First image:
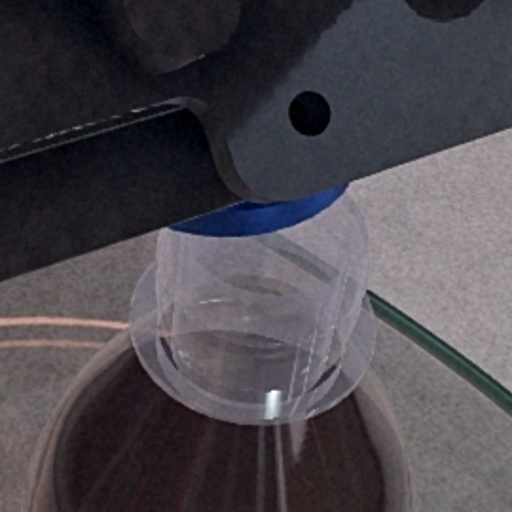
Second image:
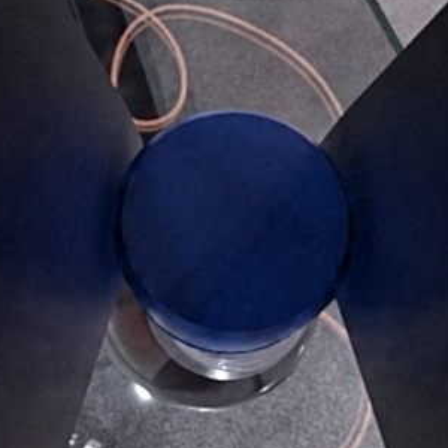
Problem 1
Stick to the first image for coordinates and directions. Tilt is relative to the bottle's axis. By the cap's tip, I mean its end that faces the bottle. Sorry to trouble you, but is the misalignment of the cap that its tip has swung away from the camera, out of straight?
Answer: No

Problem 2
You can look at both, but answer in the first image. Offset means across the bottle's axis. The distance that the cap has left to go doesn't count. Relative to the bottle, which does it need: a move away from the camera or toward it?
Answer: toward

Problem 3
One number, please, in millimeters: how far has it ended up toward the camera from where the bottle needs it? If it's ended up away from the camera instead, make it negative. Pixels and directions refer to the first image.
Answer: -3 mm

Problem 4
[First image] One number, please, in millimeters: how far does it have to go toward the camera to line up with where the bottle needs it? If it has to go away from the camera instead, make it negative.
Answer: +3 mm

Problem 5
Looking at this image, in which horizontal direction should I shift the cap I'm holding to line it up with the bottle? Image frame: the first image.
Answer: To the right.

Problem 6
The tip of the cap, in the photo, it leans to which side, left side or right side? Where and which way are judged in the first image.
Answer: right

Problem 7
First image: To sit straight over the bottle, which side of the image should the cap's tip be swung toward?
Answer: Left

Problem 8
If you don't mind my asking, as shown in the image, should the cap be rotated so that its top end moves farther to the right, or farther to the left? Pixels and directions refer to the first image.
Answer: Its top end should move 8° farther to the right.
